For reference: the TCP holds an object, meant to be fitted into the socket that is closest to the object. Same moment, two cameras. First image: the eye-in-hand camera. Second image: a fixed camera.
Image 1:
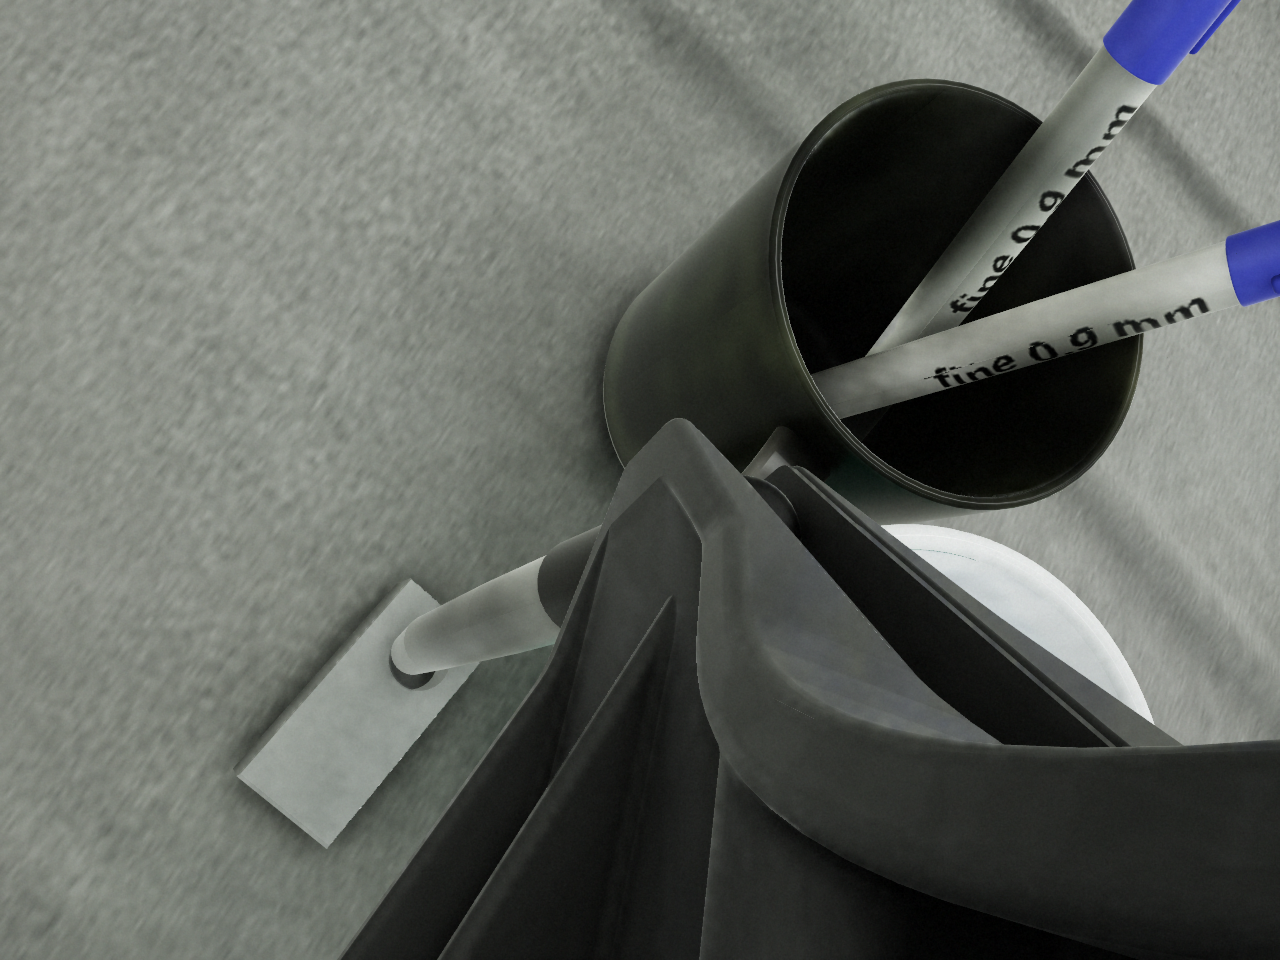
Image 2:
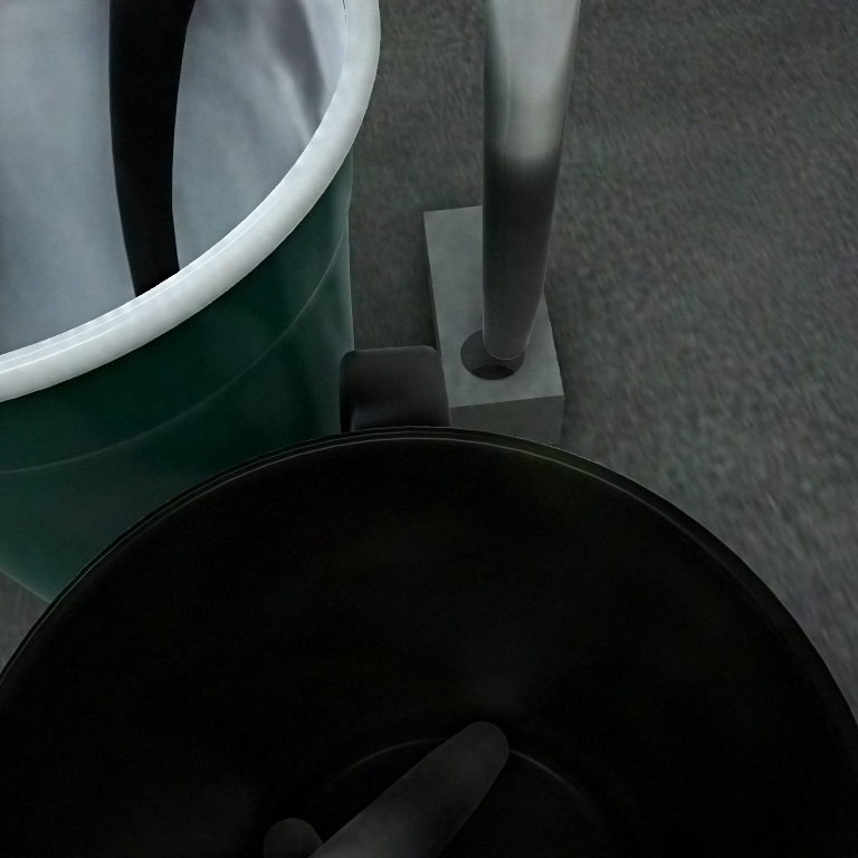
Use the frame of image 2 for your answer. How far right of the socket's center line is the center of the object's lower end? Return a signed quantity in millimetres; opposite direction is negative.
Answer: 3
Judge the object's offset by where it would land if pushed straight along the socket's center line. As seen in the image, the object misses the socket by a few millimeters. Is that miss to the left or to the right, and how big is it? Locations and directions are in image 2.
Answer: To the right, 3 mm
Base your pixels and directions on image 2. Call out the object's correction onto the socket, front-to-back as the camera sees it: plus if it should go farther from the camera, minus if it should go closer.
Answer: -1 mm
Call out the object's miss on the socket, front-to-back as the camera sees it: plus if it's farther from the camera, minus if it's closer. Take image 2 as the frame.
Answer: +1 mm
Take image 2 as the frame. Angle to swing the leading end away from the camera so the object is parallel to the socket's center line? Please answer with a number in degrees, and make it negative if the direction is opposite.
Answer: -6
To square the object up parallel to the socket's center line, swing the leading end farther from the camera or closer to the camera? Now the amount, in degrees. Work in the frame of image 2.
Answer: closer, 6°
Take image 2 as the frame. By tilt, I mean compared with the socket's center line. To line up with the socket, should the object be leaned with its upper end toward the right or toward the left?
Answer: Its upper end should be leaned toward the left.
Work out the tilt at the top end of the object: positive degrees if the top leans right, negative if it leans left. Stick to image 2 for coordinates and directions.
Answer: +3°
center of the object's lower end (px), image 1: (411, 653)
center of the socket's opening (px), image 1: (419, 659)
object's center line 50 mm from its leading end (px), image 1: (473, 620)
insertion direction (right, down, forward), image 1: [-0.36, 0.15, 0.92]
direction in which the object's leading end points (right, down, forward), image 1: [-0.40, 0.25, 0.88]
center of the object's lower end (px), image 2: (505, 343)
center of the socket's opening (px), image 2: (492, 353)
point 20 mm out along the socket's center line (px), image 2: (493, 295)
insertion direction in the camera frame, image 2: [0.05, 0.50, 0.86]
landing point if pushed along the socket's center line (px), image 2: (504, 350)
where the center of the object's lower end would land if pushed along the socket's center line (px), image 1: (408, 653)
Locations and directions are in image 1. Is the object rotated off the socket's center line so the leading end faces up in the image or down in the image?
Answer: down
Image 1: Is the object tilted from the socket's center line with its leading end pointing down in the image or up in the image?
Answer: down
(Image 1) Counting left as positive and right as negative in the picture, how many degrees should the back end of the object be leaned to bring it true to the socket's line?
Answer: 2°
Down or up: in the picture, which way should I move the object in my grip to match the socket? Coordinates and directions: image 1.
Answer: down
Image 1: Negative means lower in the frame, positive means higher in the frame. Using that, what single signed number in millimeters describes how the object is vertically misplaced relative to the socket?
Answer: +1 mm
